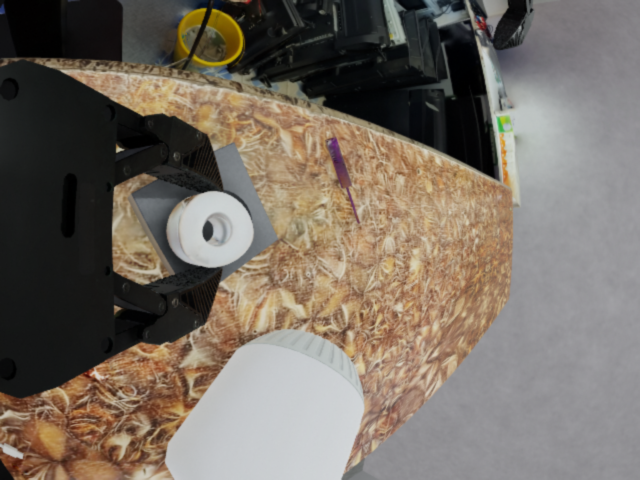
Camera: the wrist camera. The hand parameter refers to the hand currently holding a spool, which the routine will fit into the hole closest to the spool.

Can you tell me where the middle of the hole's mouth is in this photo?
(222, 223)
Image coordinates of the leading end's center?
(201, 231)
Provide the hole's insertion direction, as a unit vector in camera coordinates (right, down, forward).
[-0.69, -0.03, 0.73]
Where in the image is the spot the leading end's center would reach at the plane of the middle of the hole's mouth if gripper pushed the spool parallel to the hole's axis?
(200, 231)
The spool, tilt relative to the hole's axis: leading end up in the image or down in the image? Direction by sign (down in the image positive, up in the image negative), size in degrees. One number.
0
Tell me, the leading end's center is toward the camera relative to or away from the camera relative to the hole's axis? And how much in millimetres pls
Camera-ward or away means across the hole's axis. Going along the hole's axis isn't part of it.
toward, 19 mm
